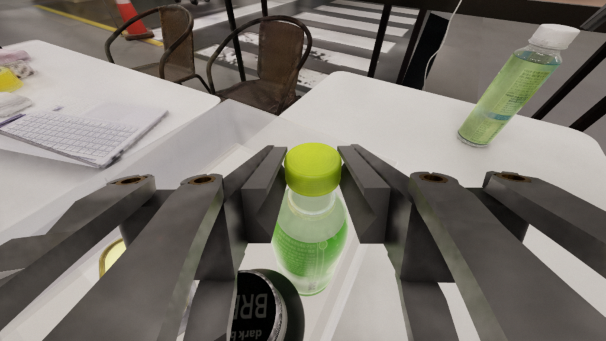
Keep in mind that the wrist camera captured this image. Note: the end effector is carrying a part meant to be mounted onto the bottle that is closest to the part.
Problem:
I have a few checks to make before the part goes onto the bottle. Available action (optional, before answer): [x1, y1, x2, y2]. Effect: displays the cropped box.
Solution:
[280, 130, 390, 240]
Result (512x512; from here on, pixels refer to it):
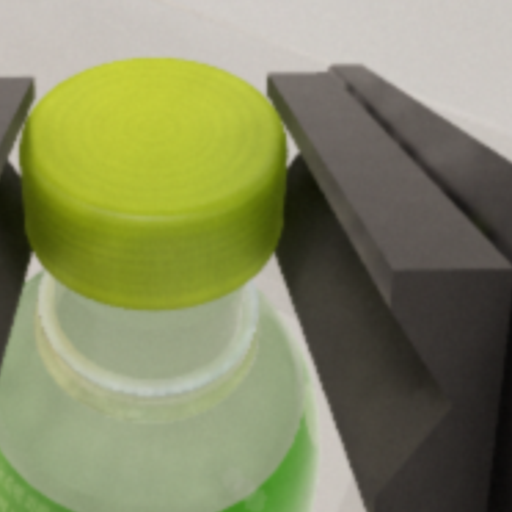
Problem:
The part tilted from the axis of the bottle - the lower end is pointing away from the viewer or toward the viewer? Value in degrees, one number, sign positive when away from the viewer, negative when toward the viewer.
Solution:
-6
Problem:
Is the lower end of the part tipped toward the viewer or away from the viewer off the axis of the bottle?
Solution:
Toward
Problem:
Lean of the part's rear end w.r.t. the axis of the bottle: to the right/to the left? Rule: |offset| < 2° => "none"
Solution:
Left
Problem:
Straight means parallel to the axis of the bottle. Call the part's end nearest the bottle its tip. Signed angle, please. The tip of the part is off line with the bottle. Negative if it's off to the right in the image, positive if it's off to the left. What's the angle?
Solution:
-4°
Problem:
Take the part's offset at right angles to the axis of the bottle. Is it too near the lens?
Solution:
Yes
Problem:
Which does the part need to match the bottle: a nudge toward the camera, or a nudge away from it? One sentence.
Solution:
It needs a nudge away from the camera.
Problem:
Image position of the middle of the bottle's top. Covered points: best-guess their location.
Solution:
(152, 245)
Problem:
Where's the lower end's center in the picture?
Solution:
(152, 213)
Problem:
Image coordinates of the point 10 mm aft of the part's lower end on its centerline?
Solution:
(152, 148)
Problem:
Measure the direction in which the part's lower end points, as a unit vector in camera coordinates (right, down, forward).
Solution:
[0.04, 0.74, 0.67]
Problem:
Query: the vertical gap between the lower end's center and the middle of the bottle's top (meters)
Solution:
0.0094 m
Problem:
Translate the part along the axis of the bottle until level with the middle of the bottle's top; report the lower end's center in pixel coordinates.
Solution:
(149, 261)
